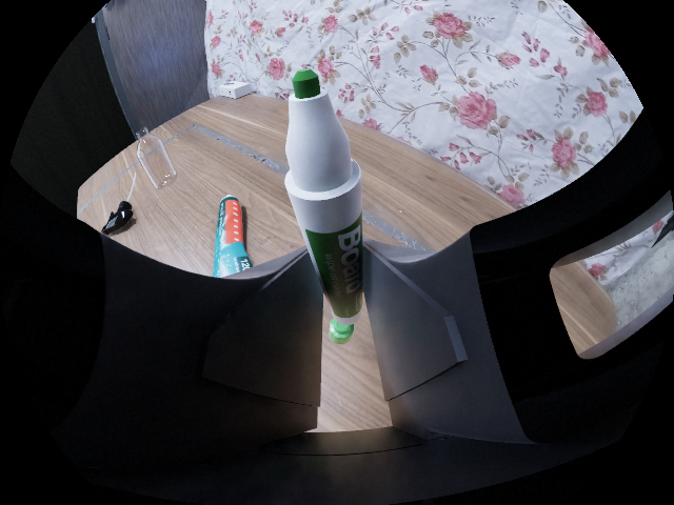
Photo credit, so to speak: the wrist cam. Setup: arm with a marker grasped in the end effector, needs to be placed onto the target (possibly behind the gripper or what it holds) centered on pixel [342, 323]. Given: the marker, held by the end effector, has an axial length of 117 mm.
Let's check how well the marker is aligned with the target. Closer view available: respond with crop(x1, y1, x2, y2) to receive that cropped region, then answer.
crop(290, 270, 400, 380)
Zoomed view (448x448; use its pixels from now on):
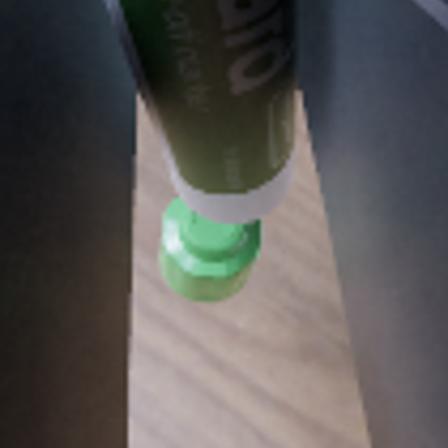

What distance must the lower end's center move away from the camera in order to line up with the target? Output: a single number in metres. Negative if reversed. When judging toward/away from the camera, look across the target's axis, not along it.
-0.0021

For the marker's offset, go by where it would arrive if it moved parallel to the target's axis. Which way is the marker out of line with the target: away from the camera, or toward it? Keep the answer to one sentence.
It is out of line away from the camera.

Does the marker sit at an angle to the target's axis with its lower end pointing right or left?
Right
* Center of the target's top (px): [215, 218]
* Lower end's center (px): [233, 166]
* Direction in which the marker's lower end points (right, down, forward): [0.10, 0.55, 0.83]
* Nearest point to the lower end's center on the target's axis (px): [224, 178]
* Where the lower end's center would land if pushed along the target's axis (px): [224, 207]
